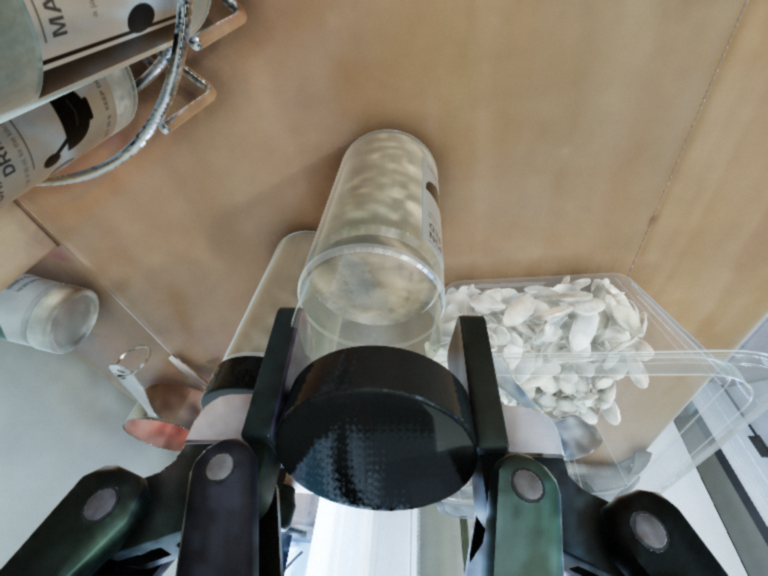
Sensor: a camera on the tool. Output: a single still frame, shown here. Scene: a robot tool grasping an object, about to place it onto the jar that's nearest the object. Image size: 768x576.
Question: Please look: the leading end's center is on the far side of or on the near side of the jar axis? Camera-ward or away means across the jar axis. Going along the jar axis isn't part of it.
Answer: Far side
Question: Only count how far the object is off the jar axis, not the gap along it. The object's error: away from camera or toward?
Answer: Away from the camera.
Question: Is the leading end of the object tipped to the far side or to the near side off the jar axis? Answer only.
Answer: Far side
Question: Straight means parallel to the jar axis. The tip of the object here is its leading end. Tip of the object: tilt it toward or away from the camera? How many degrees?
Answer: Toward, 13°
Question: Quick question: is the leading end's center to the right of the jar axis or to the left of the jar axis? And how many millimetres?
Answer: 5.6 mm right
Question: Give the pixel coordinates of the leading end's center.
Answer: (379, 412)
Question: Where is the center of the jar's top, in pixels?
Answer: (365, 339)
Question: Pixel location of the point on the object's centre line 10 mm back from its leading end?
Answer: (375, 450)
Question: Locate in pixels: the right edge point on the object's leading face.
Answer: (468, 423)
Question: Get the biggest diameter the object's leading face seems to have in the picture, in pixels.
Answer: 181
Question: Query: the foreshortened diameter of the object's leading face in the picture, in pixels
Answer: 119
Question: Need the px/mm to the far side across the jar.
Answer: 2.3
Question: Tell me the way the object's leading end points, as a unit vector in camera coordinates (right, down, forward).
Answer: [0.06, -0.53, 0.84]
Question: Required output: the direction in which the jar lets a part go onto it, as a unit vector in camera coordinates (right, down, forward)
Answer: [0.09, -0.71, 0.70]
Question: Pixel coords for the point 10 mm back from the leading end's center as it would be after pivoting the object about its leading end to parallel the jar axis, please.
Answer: (374, 454)
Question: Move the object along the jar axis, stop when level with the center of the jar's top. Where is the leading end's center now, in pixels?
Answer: (384, 359)
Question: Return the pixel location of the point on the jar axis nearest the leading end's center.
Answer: (357, 394)
